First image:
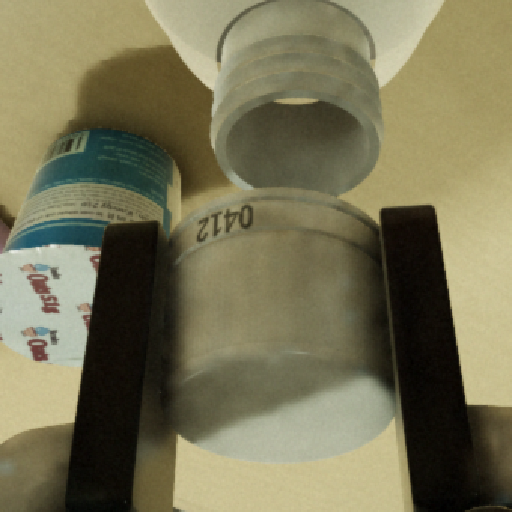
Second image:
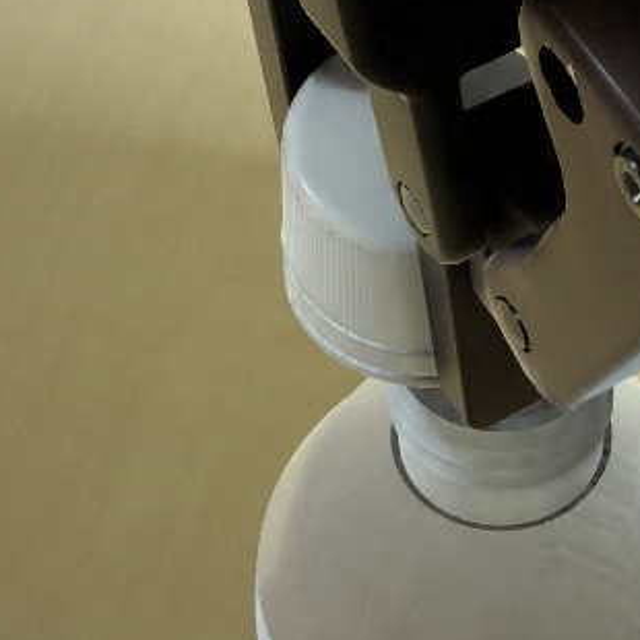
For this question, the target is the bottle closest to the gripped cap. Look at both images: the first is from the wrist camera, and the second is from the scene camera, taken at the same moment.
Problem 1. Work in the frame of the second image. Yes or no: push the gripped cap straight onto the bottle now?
No. Move the gripped cap 7.3 mm to the right. Then push it straight on.
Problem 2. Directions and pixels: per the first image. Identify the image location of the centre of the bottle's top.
(297, 150)
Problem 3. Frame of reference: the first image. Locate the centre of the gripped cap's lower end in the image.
(277, 259)
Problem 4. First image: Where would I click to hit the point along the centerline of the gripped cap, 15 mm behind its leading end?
(277, 354)
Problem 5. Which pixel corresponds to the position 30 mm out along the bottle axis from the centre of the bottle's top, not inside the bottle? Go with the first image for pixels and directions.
(300, 325)
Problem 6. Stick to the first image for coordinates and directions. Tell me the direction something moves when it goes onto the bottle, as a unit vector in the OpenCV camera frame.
[0.02, -0.68, 0.73]
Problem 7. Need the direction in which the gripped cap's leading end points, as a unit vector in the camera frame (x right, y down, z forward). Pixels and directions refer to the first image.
[0.02, -0.68, 0.73]
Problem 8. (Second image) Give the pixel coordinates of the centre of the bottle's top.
(501, 339)
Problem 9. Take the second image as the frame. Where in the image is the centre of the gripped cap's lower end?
(433, 263)
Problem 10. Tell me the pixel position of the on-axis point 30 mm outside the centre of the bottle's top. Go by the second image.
(499, 181)
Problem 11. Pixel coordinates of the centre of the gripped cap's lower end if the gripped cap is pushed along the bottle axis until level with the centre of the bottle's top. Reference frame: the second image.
(436, 340)
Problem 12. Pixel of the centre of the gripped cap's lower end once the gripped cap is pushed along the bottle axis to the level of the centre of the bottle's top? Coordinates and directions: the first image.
(278, 179)
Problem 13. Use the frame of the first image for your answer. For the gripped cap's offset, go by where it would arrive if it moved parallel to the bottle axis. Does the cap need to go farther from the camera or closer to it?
Closer to the camera, by 6.7 mm.
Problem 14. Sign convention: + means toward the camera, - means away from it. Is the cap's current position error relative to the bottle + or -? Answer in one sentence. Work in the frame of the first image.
The error is -.
